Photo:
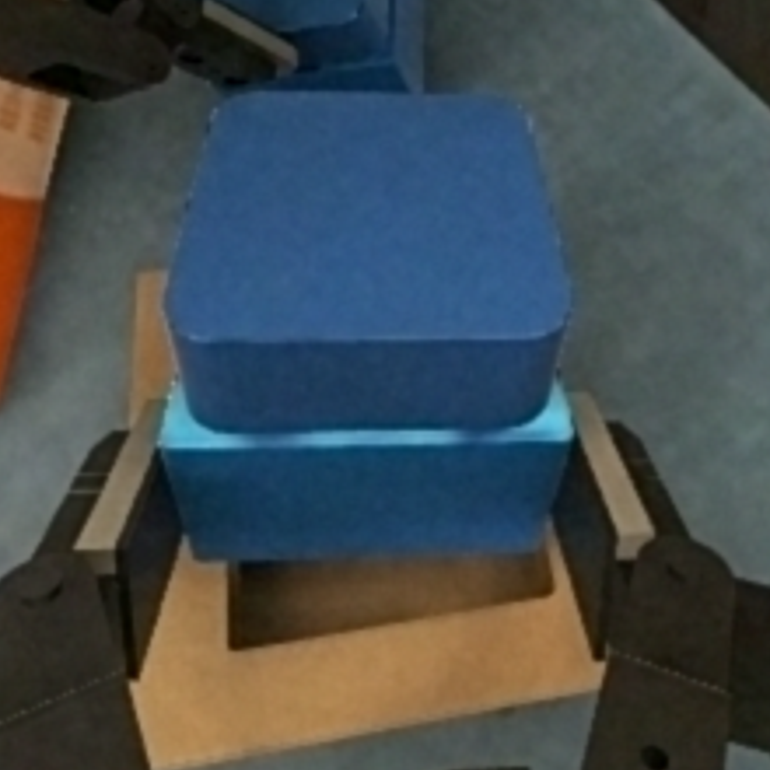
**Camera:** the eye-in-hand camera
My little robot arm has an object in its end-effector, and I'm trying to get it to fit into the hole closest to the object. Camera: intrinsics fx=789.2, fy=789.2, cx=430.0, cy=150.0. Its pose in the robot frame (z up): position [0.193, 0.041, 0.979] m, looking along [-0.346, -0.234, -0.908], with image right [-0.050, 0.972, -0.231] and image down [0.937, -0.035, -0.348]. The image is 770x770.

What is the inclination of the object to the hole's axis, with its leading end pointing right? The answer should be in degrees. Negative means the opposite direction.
-1
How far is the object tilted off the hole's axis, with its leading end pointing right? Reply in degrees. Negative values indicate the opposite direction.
-1
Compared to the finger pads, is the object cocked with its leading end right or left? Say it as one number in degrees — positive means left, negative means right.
0
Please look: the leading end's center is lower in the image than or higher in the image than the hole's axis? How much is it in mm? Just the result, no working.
higher, 6.6 mm
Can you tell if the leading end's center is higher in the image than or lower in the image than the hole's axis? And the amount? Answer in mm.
higher, 6.6 mm
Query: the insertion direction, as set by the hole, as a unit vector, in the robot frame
[0.25, -0.25, -0.93]
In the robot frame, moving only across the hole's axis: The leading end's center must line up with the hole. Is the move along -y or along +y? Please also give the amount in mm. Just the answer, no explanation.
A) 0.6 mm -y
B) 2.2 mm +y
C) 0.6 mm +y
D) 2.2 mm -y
B
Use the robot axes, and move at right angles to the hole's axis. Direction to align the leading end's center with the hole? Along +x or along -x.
+x
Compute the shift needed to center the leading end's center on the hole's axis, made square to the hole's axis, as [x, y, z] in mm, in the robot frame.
[6.3, 2.2, 1.1]
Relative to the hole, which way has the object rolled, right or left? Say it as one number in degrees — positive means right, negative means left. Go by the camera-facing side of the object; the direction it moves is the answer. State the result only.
-6
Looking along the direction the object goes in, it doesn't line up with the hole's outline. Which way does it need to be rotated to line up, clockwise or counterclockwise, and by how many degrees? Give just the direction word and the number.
counterclockwise 6
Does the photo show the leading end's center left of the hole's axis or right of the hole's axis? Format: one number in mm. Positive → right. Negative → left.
-1.6
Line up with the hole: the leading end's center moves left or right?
right
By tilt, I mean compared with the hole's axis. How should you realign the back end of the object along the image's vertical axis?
Tilt it down
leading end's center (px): [370, 402]
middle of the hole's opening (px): [377, 451]
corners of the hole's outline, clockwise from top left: [224, 329], [493, 295], [557, 595], [226, 653]
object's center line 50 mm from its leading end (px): [371, 234]
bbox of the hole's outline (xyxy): [224, 295, 557, 653]
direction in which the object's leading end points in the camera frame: [-0.05, 0.78, 0.62]
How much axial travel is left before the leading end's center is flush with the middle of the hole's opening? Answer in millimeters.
Unclear when looking along the axis: roughly 0 to 18 mm. A look from the side would help.
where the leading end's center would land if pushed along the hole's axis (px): [371, 421]
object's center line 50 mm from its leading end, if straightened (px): [363, 306]
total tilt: 17 degrees
